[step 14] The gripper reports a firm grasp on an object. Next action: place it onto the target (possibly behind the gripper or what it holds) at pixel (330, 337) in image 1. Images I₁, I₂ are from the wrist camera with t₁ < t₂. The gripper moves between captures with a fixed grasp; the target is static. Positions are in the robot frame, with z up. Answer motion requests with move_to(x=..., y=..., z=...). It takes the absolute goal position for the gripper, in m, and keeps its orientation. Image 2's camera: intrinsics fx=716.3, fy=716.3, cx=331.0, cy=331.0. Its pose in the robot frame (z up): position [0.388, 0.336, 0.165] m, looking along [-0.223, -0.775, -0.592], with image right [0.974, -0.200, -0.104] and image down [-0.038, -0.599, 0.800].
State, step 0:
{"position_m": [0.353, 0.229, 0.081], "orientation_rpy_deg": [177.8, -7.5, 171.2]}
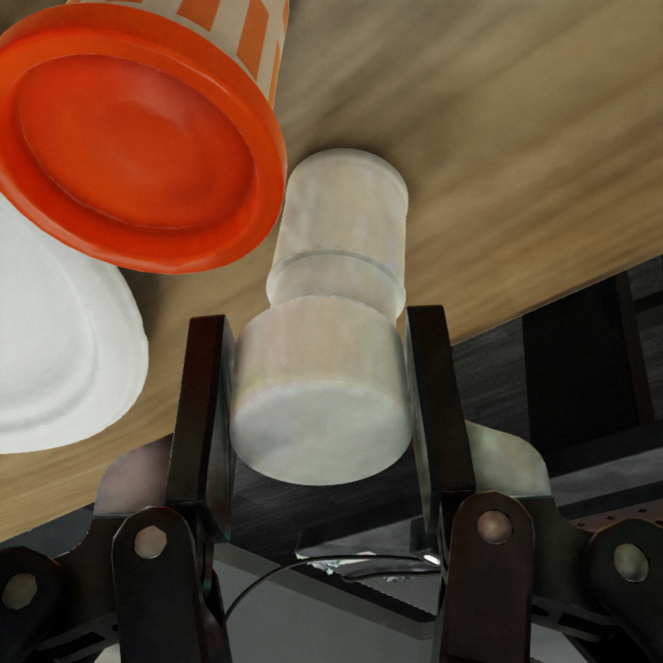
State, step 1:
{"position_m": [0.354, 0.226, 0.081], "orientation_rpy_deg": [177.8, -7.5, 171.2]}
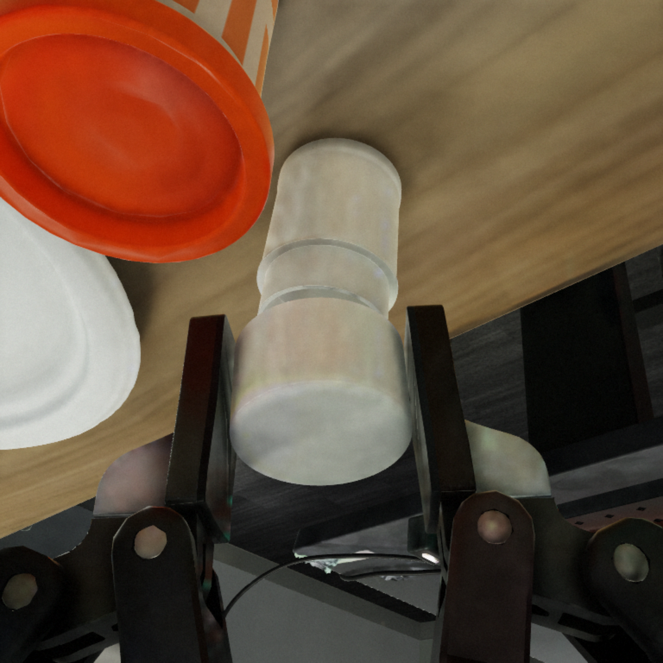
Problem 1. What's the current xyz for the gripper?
[0.354, 0.226, 0.081]

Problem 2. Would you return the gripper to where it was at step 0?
move_to(x=0.353, y=0.229, z=0.081)

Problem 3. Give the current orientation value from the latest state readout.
[177.8, -7.5, 171.2]

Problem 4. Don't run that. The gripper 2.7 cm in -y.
move_to(x=0.354, y=0.199, z=0.081)
